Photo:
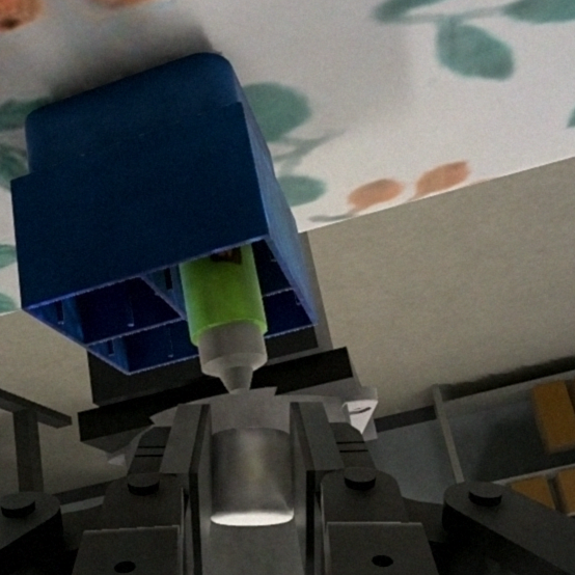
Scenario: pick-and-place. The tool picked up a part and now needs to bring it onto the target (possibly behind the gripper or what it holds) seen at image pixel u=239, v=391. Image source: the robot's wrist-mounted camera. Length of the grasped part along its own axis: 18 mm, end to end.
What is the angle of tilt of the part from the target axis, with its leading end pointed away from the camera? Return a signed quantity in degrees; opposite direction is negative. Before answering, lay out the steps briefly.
Leading end at (250, 436)
10 mm back along its center line: (251, 481)
If it were straight, that would be at (258, 481)
The difference has a component of 0.2 px toward the camera
At about 0.73 px/mm, that's 0.2 / 0.73 = 0.3 mm
Its tail end leans asin(0.3 / 10) = 2° that way, so its leading end points away from the camera
Answer: 2

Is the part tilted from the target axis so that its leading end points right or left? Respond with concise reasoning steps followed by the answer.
Leading end at (250, 436)
10 mm back along its center line: (251, 481)
If it were straight, that would be at (258, 481)
The difference has a component of 7.2 px left
At about 4.61 px/mm, that's 7.2 / 4.61 = 1.6 mm
Its tail end leans asin(1.6 / 10) = 9° that way, so its leading end points right
Answer: Right
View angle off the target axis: 74°
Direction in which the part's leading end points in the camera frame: [-0.02, -0.94, 0.33]
